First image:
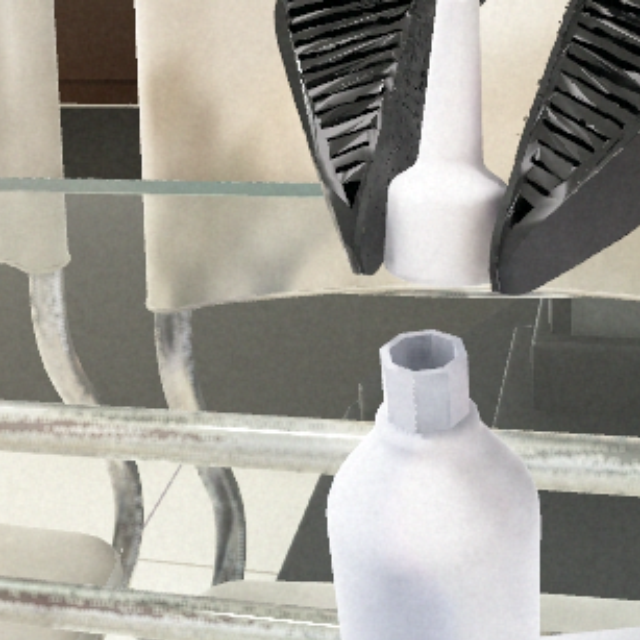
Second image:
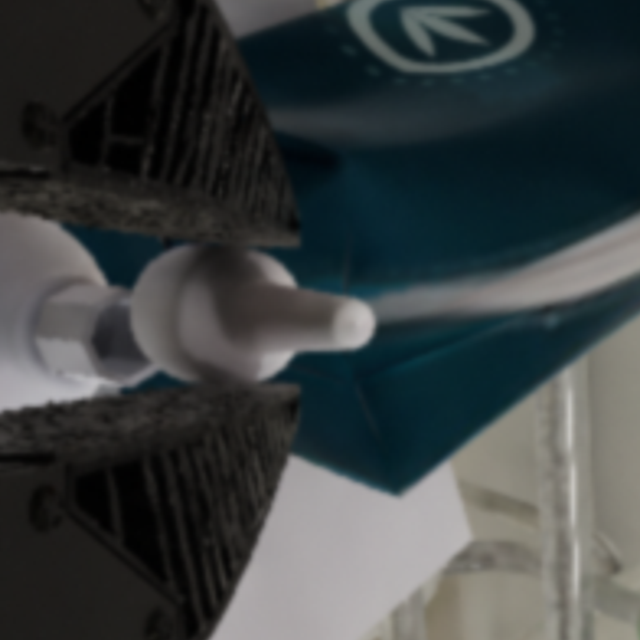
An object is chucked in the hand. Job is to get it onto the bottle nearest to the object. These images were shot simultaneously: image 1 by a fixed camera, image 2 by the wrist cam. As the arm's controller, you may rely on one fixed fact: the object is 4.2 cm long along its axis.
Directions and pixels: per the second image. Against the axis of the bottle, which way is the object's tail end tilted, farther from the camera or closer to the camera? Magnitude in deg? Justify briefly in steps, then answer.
Leading end at (196,313)
30 mm back along its center line: (304,320)
If it were straight, that would be at (348,325)
The difference has a component of 40.3 px closer to the camera
At about 5.9 px/mm, that's 40.3 / 5.9 = 6.8 mm
Its tail end leans asin(6.8 / 30) = 13° that way, so its leading end points farther from the camera
Final answer: 13° closer
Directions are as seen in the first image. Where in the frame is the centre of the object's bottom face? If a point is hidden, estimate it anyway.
(445,272)
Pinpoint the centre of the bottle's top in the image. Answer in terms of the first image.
(423,351)
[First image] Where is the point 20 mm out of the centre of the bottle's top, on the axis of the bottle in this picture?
(416,243)
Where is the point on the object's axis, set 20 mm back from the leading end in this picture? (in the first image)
(451,145)
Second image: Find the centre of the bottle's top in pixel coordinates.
(127,337)
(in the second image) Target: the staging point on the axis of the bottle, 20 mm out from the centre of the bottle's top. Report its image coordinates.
(218,346)
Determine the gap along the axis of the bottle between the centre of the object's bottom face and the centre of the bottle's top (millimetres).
15.3
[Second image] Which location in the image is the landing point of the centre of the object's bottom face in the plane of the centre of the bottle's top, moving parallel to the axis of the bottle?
(126,307)
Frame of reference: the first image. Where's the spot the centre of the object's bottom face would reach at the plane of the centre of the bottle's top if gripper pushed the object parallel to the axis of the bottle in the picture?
(449,354)
